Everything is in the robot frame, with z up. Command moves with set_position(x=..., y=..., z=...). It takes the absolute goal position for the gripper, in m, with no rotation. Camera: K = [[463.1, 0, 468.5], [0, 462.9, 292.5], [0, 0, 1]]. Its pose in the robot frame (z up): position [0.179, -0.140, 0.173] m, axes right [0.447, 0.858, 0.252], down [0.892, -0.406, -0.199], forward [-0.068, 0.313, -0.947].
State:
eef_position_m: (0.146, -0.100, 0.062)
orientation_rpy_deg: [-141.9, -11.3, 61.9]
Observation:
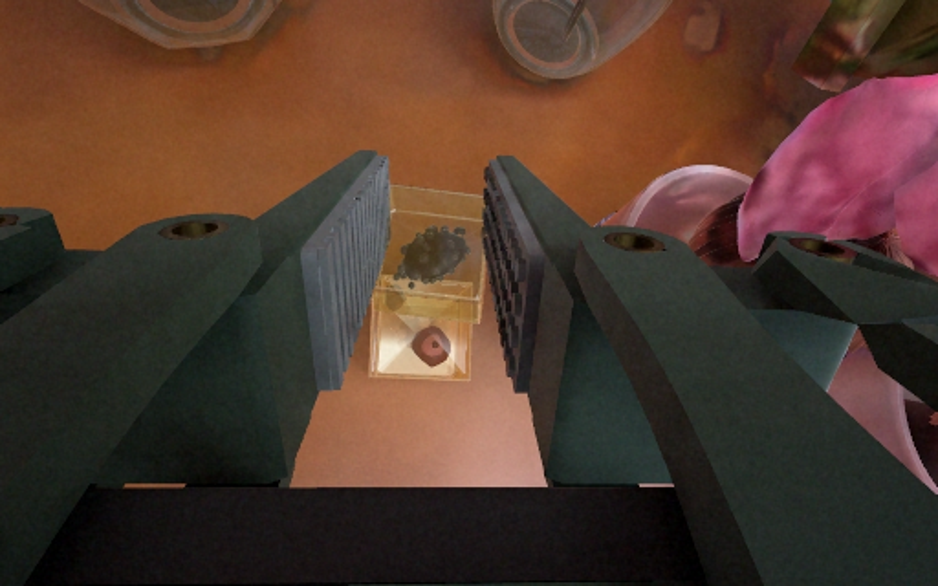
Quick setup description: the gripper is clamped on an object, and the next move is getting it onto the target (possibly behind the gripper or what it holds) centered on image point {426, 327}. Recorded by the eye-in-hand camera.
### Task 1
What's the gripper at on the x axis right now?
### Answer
0.146 m
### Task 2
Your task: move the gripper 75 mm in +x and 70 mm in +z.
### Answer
set_position(x=0.221, y=-0.100, z=0.132)
